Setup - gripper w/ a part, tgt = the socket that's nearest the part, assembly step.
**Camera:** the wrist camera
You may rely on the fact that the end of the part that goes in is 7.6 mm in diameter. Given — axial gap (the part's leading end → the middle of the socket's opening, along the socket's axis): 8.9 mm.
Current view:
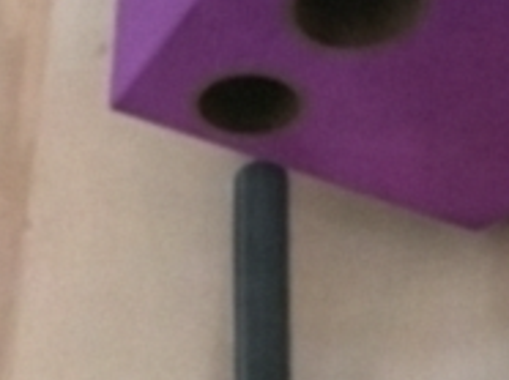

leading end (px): [260, 161]
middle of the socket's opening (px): [248, 106]
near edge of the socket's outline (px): [250, 74]
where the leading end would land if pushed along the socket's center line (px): [264, 92]
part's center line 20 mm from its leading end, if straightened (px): [250, 320]
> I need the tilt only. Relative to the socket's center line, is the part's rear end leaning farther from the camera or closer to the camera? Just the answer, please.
farther
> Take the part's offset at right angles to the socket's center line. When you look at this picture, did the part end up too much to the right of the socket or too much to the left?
right
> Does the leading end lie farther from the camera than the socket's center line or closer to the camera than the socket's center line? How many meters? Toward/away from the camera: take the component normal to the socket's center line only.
closer, 0.003 m
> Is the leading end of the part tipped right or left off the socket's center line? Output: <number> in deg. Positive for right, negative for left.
-4
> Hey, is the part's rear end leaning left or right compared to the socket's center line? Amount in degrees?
right, 4°
